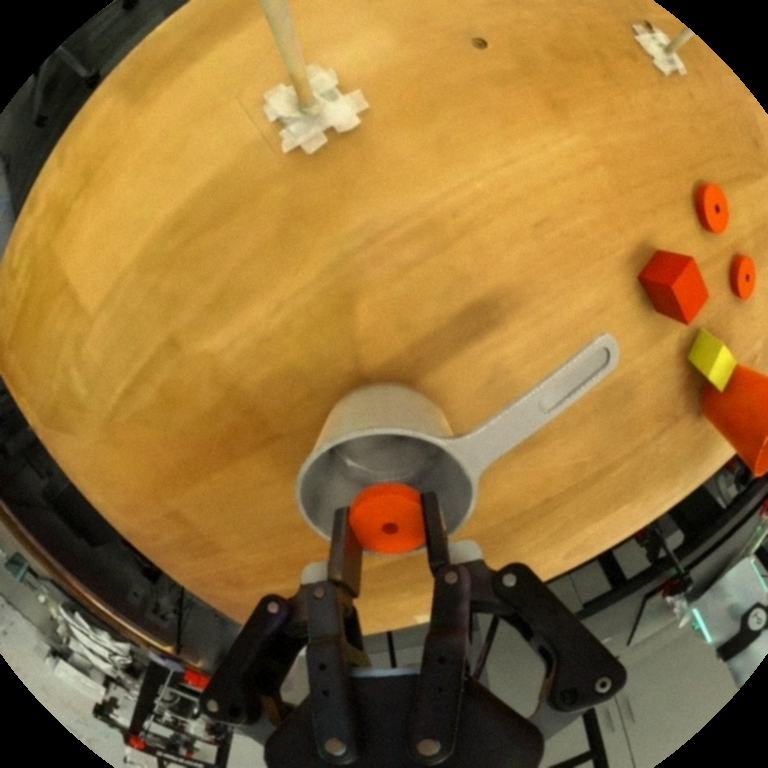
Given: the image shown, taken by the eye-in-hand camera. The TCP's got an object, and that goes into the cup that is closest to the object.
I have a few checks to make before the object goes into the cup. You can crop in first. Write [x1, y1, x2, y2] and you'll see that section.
[250, 330, 560, 640]
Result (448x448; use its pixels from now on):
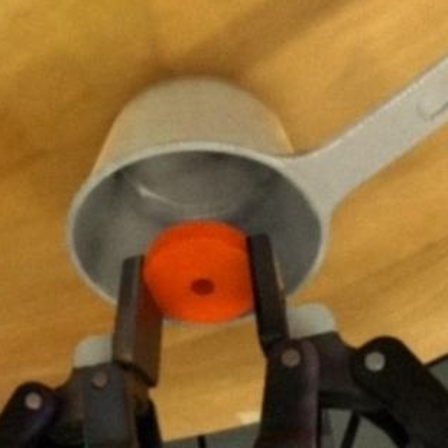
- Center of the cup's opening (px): x=197, y=253
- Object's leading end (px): x=202, y=265
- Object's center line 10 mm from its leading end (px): x=201, y=286
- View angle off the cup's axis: 46 degrees
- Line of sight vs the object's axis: 42 degrees
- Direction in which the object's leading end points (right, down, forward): [0.04, -0.33, 0.94]
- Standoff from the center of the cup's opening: 4.2 mm
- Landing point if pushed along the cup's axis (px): x=202, y=255

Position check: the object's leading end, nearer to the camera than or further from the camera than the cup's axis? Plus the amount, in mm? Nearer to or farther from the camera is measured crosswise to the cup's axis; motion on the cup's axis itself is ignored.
Further, 1.1 mm

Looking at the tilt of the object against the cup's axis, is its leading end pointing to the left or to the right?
Right

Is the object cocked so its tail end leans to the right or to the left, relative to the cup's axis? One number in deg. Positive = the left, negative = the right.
2

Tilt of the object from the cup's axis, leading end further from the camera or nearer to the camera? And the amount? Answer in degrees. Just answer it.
Further, 6 degrees

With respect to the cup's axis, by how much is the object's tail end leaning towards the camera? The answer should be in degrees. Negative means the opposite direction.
6
